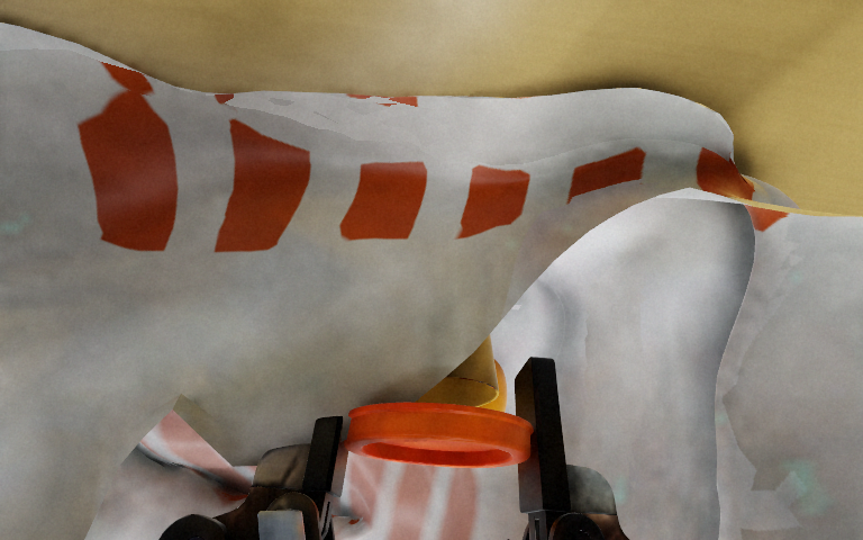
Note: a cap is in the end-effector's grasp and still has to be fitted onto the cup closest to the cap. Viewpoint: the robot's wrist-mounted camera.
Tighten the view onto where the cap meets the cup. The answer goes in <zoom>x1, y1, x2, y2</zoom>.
<zoom>290, 220, 610, 540</zoom>
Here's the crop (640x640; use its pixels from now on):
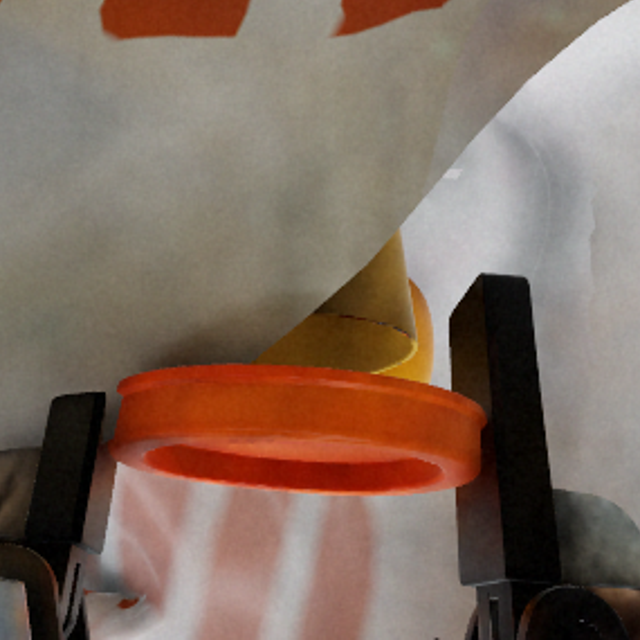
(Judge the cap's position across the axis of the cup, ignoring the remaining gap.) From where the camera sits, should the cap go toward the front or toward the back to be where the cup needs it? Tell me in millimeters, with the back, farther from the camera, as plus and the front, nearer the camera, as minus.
+17.7 mm
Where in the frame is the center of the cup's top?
(280, 354)
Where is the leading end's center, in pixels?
(295, 409)
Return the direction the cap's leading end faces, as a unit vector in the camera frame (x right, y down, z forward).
[0.04, -0.85, 0.53]
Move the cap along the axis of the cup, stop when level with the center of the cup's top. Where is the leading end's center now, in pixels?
(292, 322)
